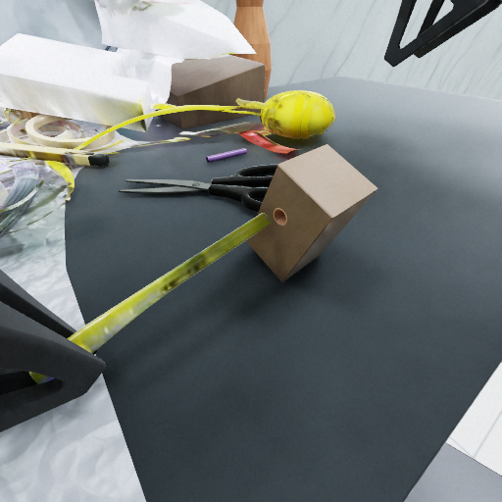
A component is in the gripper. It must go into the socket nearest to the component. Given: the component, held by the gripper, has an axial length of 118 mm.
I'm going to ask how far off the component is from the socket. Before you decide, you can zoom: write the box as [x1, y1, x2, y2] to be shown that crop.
[200, 170, 300, 270]
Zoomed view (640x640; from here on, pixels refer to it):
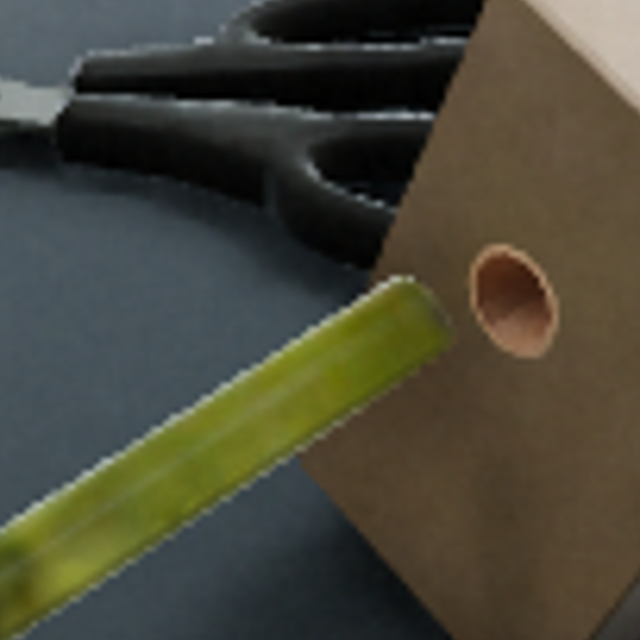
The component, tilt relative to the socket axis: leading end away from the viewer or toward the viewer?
Toward
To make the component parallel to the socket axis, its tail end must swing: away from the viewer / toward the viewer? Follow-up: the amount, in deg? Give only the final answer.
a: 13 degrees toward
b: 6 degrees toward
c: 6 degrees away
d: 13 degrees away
b
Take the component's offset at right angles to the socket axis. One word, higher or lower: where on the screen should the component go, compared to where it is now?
lower
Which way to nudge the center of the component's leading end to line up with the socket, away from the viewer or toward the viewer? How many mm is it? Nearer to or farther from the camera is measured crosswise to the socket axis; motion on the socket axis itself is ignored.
Toward, 5 mm
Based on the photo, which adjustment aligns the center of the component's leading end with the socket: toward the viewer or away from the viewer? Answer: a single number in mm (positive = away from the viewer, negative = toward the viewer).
-5
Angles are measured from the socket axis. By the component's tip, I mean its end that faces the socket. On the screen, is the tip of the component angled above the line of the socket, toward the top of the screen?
Yes
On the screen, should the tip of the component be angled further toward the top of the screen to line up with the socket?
No
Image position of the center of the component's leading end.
(430, 308)
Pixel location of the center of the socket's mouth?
(512, 302)
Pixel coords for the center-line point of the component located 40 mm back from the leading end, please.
(47, 567)
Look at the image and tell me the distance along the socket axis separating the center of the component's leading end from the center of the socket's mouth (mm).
4 mm
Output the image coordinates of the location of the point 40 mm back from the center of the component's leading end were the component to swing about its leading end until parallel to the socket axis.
(38, 518)
